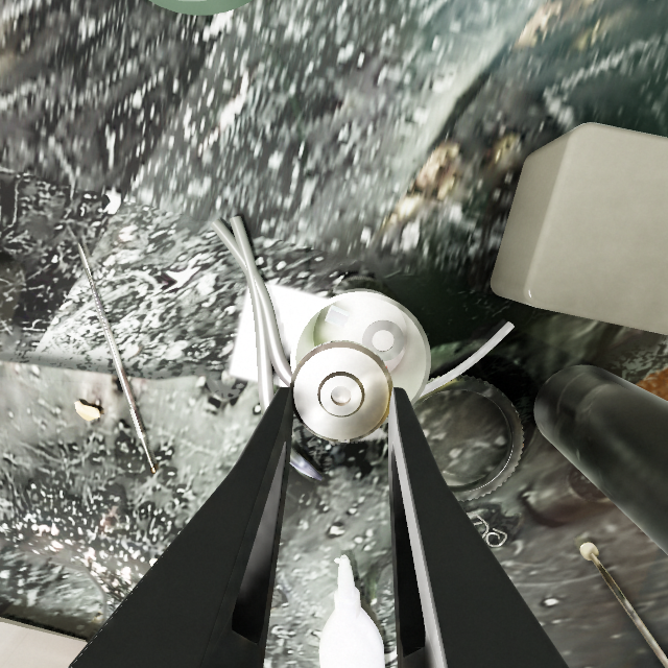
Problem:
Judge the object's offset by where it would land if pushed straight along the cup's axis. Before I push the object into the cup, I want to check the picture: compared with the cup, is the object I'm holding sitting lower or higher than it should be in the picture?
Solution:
higher
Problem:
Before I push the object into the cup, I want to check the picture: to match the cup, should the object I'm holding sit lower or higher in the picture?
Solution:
lower
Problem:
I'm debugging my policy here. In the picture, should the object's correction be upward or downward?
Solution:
Downward
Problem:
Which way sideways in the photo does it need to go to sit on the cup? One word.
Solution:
right
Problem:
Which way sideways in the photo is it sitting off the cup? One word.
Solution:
left
